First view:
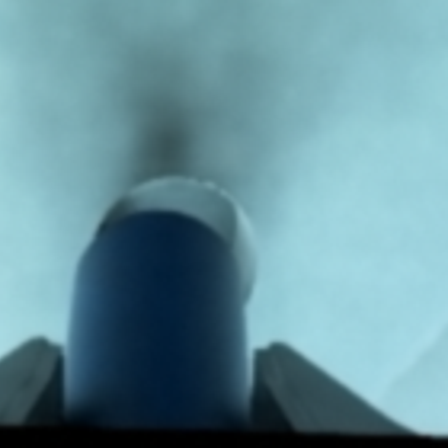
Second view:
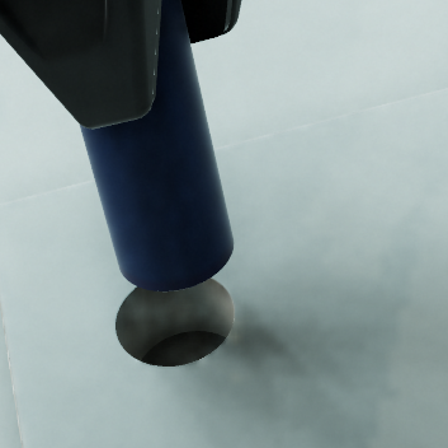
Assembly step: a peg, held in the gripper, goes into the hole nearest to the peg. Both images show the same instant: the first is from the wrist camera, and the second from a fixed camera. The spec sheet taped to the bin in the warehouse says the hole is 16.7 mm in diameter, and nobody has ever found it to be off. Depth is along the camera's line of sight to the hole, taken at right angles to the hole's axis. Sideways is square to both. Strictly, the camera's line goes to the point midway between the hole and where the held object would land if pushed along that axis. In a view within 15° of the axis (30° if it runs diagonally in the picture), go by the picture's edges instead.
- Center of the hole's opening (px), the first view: (173, 263)
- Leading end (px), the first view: (158, 291)
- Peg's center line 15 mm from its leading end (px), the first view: (157, 363)
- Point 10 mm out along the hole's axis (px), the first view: (185, 295)
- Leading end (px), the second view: (176, 254)
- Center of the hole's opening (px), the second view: (174, 317)
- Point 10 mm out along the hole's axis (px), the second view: (162, 271)
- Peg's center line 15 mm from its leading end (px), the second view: (154, 167)
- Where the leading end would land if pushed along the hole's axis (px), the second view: (189, 305)
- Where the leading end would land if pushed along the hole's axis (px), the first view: (146, 256)
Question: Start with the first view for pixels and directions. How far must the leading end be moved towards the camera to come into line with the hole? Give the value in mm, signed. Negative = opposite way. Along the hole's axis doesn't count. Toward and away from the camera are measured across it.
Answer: -2
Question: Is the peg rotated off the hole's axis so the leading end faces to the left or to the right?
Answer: Right
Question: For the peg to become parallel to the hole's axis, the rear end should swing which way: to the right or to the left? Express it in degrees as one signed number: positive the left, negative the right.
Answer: -8
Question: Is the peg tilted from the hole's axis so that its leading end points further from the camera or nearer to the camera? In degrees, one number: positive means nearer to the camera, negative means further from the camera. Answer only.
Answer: 3
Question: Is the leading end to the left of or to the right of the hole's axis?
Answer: Left
